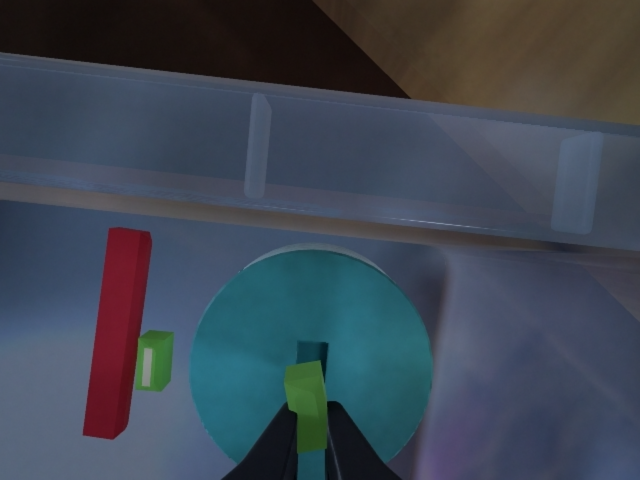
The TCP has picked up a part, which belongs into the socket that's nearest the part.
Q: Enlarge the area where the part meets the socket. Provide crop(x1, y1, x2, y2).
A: crop(250, 310, 390, 450)
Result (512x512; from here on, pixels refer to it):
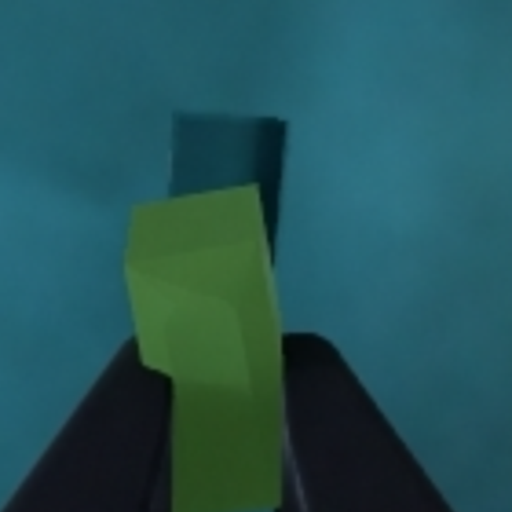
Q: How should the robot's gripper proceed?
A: Roll the part 14.6° clockwise, as seen from its rear end. Then guide it straight in.
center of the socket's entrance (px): (222, 226)
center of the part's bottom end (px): (217, 315)
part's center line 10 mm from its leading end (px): (215, 386)
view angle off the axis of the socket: 19.0°
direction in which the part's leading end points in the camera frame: [-0.01, -0.09, 1.00]
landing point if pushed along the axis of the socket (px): (221, 222)
